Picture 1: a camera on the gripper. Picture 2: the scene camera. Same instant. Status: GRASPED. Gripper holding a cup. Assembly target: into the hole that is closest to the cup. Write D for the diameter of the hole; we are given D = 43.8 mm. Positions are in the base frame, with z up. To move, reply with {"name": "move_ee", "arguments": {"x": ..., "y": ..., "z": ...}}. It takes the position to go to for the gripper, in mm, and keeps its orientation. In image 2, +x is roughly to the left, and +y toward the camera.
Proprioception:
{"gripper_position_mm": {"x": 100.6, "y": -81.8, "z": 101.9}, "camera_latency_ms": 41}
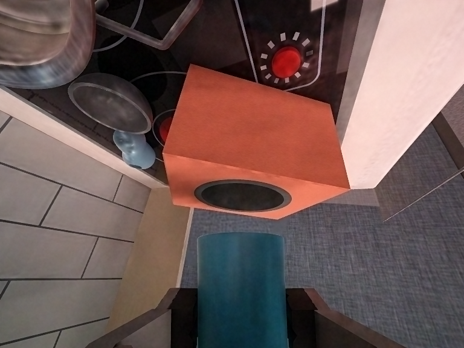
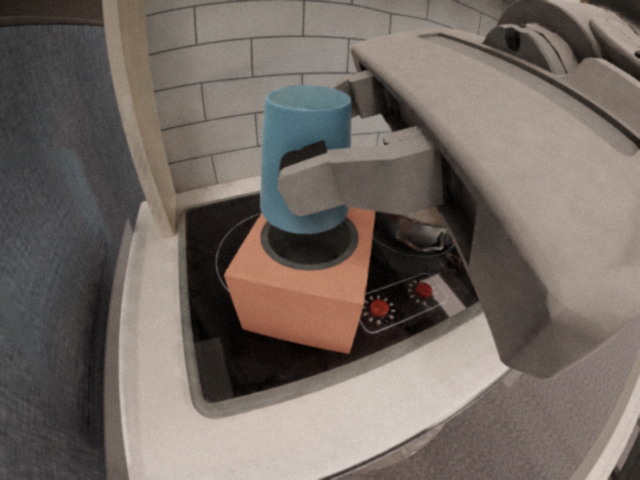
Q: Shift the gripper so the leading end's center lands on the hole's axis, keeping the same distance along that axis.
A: {"name": "move_ee", "arguments": {"x": 98.1, "y": -82.1, "z": 101.9}}
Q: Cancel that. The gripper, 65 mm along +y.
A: {"name": "move_ee", "arguments": {"x": 100.6, "y": -16.8, "z": 101.9}}
